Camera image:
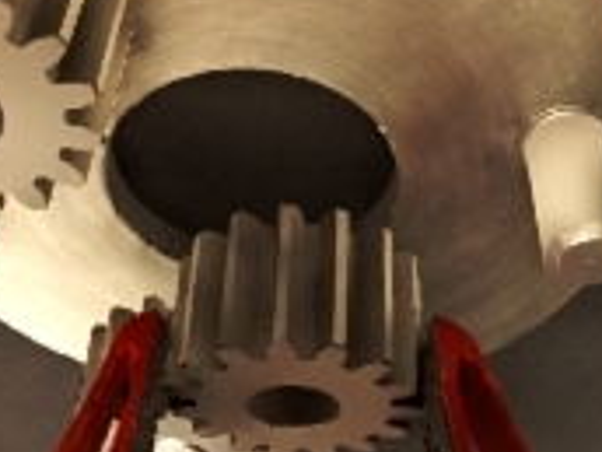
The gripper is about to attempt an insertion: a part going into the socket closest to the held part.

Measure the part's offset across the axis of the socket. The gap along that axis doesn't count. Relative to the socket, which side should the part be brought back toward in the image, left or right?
Left

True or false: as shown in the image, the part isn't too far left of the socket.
True

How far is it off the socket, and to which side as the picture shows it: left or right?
9.6 mm to the right

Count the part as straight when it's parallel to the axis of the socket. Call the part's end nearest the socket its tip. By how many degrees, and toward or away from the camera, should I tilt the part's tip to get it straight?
4 degrees, away from the camera.

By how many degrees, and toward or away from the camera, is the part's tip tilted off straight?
4 degrees, toward the camera.

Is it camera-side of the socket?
No.

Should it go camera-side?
Yes.

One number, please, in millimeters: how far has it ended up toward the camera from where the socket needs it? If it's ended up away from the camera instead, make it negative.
-14.1 mm
